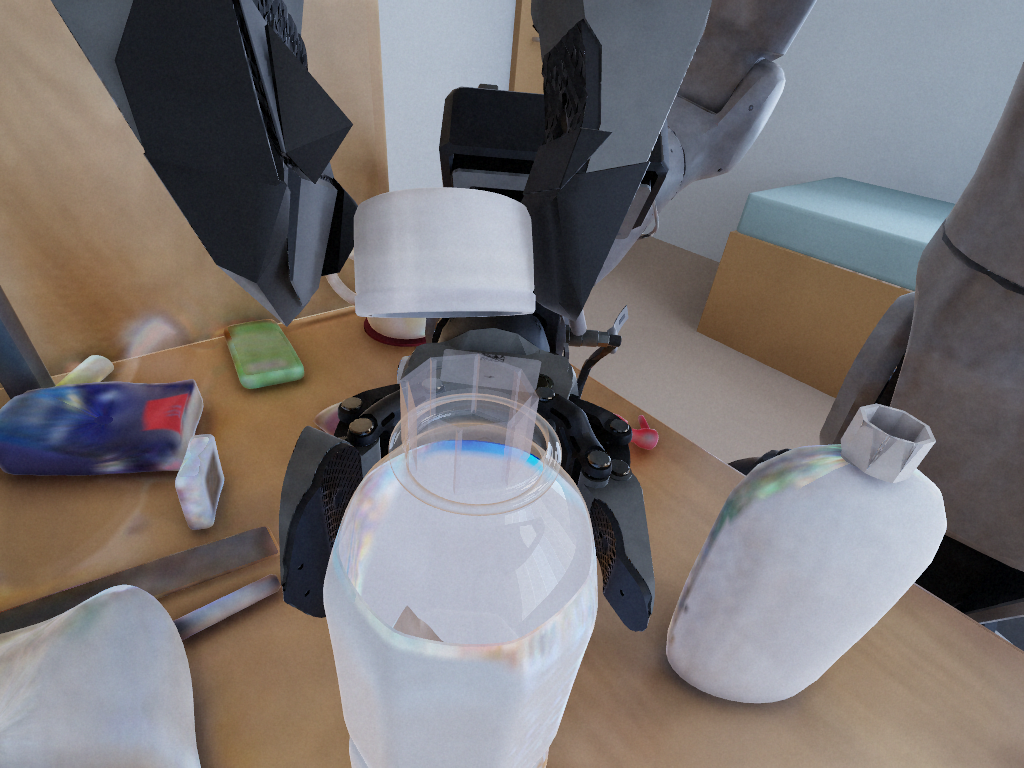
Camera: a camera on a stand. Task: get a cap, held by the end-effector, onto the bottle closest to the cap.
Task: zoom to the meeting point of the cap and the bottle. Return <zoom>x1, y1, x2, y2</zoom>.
<zoom>300, 180, 630, 510</zoom>
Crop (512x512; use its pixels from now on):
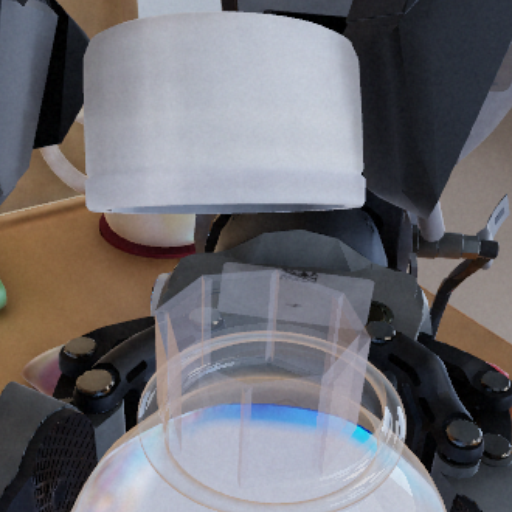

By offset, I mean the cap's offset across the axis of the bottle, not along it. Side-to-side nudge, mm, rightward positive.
4 mm

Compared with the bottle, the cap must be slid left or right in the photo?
Right

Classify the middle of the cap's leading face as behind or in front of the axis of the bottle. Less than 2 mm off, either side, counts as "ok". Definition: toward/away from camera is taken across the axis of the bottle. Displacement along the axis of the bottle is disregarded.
behind

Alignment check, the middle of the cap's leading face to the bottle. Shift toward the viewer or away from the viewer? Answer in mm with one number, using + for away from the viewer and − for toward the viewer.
-5

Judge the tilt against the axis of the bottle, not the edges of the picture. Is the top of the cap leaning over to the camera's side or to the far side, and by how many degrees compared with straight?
To the far side, 29 degrees.

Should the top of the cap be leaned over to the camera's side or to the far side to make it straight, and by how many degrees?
To the camera's side, 29 degrees.

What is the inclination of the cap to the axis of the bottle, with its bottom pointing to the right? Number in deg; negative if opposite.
4

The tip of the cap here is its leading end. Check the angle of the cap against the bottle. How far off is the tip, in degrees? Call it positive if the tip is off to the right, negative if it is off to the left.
+4°

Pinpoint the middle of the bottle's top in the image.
(262, 324)

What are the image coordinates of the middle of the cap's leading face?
(228, 209)

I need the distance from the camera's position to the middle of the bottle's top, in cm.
9.0 cm

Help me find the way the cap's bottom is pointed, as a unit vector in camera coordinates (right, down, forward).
[0.02, 0.99, 0.10]

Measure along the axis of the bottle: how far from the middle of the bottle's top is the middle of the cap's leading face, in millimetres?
12 mm

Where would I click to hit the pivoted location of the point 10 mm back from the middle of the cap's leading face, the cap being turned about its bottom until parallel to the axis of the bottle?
(231, 121)

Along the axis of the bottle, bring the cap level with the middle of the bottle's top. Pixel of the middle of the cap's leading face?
(225, 297)

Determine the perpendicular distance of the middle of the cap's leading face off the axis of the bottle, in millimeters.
7 mm
